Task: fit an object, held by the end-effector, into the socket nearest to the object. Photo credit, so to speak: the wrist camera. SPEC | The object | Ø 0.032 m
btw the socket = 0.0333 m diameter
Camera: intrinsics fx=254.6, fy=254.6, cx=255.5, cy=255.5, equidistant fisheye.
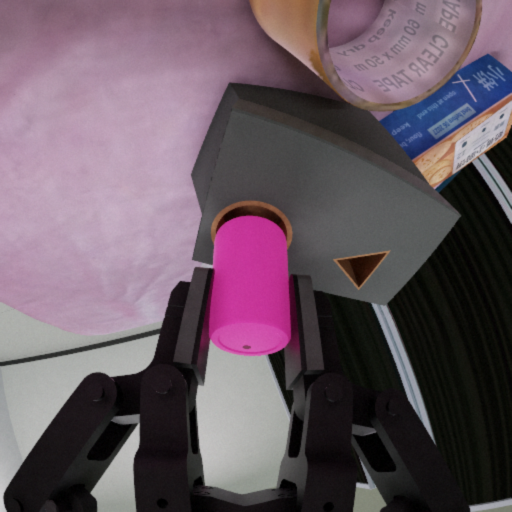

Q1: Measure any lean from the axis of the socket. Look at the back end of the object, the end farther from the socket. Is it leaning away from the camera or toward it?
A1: Away
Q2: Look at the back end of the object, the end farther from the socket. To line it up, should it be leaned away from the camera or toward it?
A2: Toward it
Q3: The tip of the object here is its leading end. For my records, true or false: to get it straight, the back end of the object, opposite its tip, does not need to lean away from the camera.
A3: True
